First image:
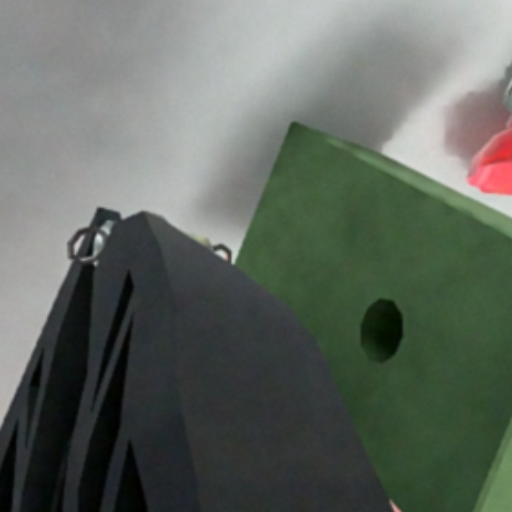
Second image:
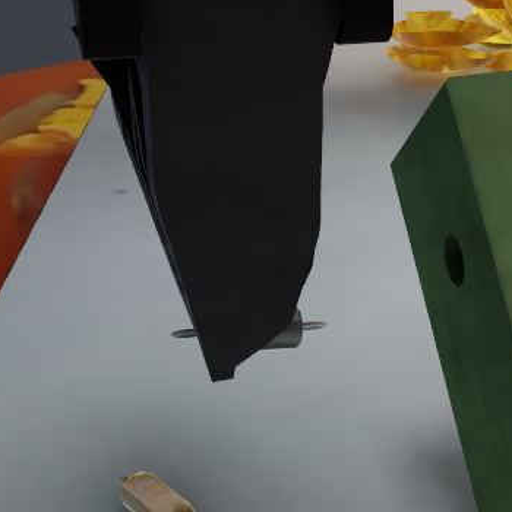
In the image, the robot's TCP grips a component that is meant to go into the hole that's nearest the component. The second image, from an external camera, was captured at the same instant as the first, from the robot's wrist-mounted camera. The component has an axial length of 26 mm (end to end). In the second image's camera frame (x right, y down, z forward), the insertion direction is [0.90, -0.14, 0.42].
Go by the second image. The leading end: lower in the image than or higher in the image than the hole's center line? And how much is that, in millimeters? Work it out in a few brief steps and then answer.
Leading end at (328, 324), hole at (454, 260)
Gap along the axis ≈ 24.6 mm
Pushed straight in, it lands at (460, 299)
Its miss has a component of 39.4 px toward the bottom of the picture
Scale that way ≈ 5.54 px/mm
Offset = 39.4 / 5.54 = 7.1 mm
So: Lower, 7.1 mm
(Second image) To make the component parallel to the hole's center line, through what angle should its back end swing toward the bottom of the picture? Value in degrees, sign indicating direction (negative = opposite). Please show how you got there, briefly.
Leading end at (328, 324)
20 mm back along its center line: (209, 332)
If it were straight, that would be at (210, 347)
The difference has a component of 15.6 px toward the top of the picture
At about 6.1 px/mm, that's 15.6 / 6.1 = 2.6 mm
Its back end leans asin(2.6 / 20) = 7° that way, so its leading end points toward the bottom of the picture
So: 7
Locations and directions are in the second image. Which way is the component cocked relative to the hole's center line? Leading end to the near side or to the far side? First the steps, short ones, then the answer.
If it were straight, the component would be seen about 76° from end-on
It's seen about 73° from end-on
Its back end leans 76 - 73 = 3° to the near side, so its leading end points to the far side
So: Far side
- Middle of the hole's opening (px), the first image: (381, 330)
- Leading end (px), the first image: (231, 264)
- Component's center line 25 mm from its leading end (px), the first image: (77, 244)
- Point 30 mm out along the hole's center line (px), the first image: (213, 287)
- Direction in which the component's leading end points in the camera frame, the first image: [0.82, 0.23, 0.53]
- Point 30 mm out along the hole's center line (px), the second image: (290, 289)
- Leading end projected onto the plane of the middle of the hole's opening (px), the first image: (361, 299)
